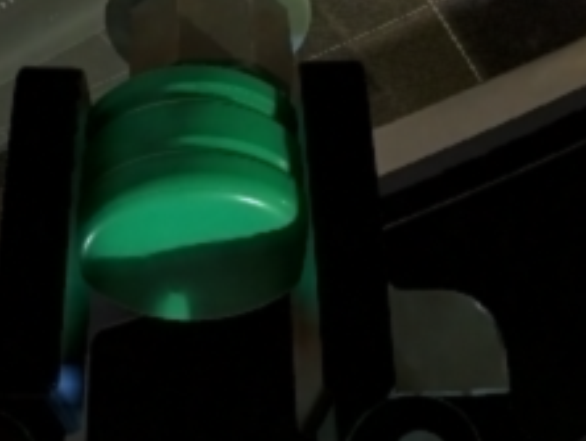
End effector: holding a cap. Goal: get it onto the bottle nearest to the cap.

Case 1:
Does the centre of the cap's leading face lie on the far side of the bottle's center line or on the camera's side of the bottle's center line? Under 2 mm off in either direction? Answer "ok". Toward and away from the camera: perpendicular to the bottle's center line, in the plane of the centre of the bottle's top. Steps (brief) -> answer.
Leading end at [191, 143], bottle at [212, 113]
Gap along the axis ≈ 4.1 mm
Pushed straight on, it lands at [191, 115]
Its miss has a component of 1.3 px away from the camera
Scale that way ≈ 5.18 px/mm
Offset = 1.3 / 5.18 = 0.3 mm
=> ok
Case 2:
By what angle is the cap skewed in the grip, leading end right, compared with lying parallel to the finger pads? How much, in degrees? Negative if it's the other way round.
0
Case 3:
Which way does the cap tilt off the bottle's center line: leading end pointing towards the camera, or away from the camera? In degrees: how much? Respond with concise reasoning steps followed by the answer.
If it were straight, the cap would be seen about 54° from end-on
It's seen about 49° from end-on
Its tail end leans 54 - 49 = 5° towards the camera, so its leading end points away from the camera
=> away, 5°
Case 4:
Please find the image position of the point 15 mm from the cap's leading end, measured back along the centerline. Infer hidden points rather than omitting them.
[194, 251]
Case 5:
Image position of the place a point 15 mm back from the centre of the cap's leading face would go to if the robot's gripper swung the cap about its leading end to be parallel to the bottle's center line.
[194, 258]
